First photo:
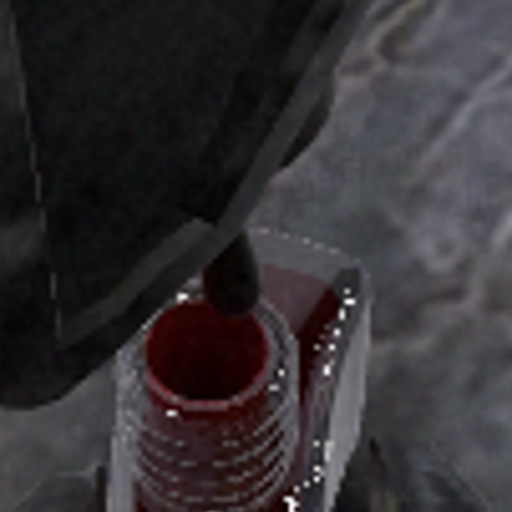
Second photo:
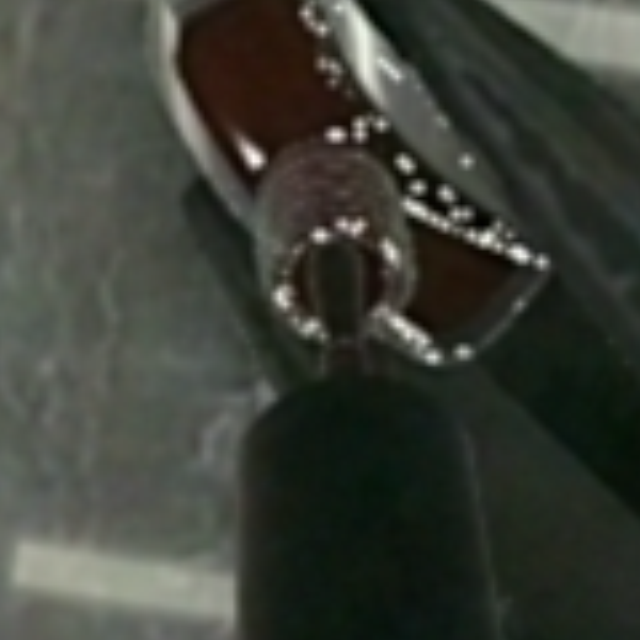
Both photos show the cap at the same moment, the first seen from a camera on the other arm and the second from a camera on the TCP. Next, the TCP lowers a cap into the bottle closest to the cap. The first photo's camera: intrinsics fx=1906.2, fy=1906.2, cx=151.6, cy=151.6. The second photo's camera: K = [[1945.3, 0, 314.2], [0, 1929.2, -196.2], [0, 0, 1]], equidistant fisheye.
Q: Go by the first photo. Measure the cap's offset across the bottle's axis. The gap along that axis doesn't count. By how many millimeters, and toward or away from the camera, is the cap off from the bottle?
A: 2 mm away from the camera.
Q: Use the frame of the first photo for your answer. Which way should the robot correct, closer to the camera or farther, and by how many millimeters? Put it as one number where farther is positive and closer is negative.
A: -2 mm
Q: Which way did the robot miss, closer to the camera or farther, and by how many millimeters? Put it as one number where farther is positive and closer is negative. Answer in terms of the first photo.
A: +2 mm
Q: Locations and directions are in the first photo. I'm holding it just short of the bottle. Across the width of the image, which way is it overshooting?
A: To the right.
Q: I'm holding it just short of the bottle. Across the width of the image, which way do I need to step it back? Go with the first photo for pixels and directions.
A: To the left.
